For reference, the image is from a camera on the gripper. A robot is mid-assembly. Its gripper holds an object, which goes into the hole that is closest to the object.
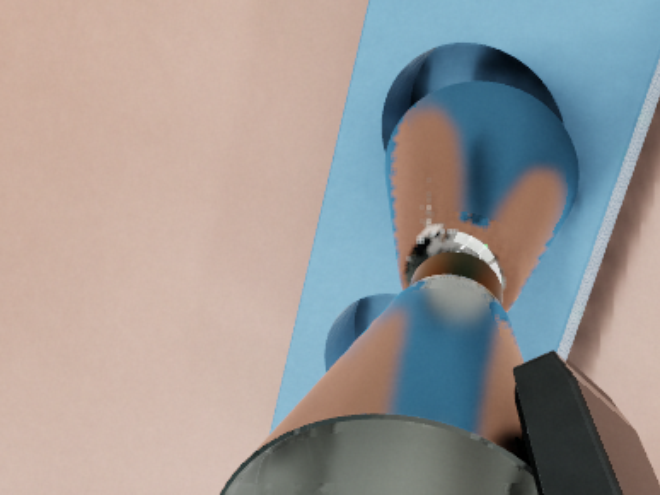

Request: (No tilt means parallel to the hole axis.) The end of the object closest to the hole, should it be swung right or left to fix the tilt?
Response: It should be swung right.

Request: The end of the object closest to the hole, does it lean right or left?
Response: It leans left.

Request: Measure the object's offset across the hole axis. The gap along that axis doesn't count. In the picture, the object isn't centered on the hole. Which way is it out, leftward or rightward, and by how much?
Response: Rightward, 5.4 mm

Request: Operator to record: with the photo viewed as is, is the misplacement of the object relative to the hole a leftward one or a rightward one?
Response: Rightward

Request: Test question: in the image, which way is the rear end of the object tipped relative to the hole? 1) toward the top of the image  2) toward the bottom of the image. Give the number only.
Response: 2

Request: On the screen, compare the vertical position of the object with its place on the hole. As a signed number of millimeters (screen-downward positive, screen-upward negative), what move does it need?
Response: -5.3 mm

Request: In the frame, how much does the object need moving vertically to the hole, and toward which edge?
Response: 5.3 mm, toward the top edge

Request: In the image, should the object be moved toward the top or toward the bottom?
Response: Top
